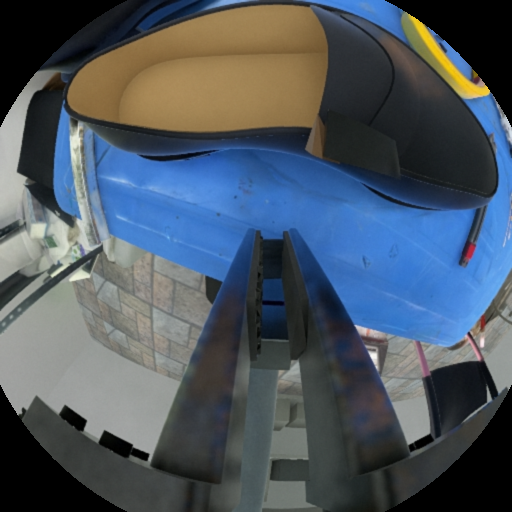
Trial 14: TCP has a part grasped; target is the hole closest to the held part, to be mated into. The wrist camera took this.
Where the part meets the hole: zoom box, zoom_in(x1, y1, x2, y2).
zoom_in(220, 230, 320, 330)
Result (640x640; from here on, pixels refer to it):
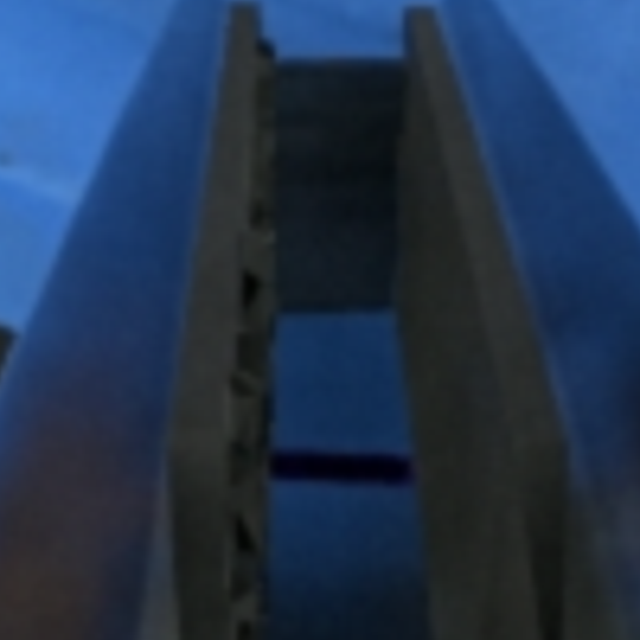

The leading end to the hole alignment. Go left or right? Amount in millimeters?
right, 0.7 mm

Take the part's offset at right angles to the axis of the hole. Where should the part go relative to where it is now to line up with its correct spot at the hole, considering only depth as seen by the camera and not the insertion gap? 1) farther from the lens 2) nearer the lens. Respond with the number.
2

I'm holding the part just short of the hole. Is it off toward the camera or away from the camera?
It's off away from the camera.

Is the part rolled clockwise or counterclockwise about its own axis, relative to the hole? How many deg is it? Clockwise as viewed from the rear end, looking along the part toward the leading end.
counterclockwise, 10 degrees

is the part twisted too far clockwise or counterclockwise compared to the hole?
counterclockwise
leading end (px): [333, 313]
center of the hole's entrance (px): [337, 467]
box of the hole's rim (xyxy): [263, 451, 409, 482]
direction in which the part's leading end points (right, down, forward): [0.01, 0.90, 0.44]
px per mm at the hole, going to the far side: 8.1
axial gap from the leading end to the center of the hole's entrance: 13.0 mm
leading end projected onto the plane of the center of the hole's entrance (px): [329, 450]
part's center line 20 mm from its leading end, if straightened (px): [338, 60]
